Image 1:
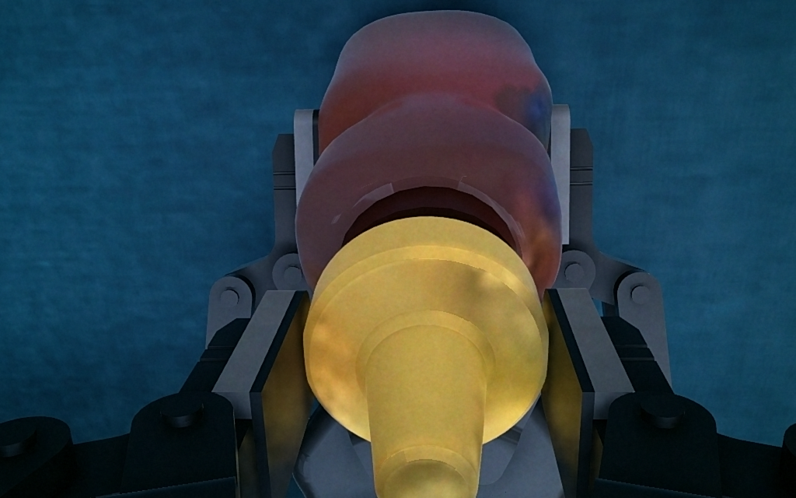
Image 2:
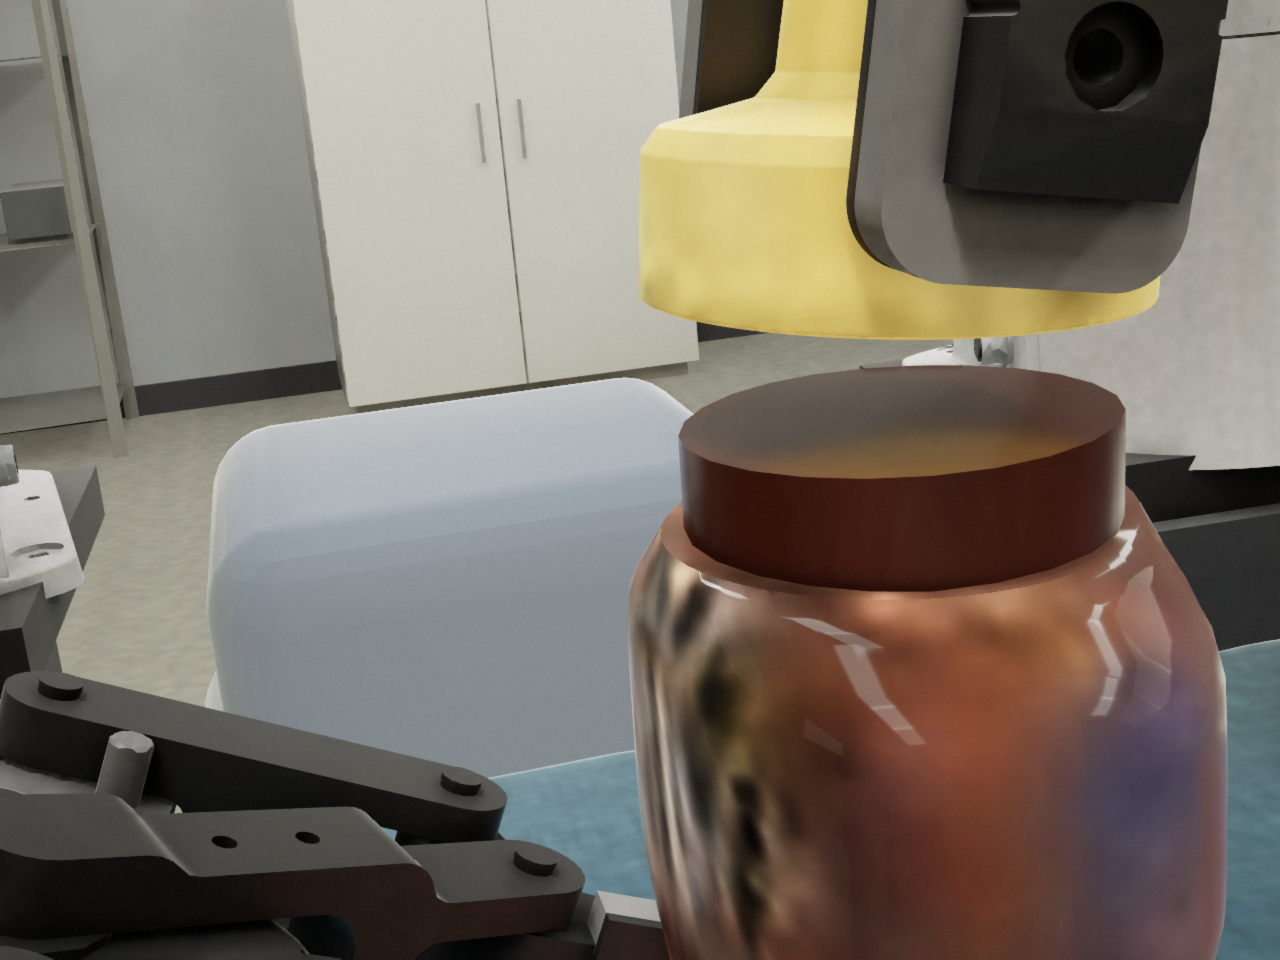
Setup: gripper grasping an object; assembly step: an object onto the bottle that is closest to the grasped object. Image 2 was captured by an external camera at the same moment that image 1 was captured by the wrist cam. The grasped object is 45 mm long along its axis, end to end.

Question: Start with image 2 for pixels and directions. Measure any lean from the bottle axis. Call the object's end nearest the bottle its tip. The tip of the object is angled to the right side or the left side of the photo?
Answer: It is angled to the left side.

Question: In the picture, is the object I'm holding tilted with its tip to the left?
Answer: Yes

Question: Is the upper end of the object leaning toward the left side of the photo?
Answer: No
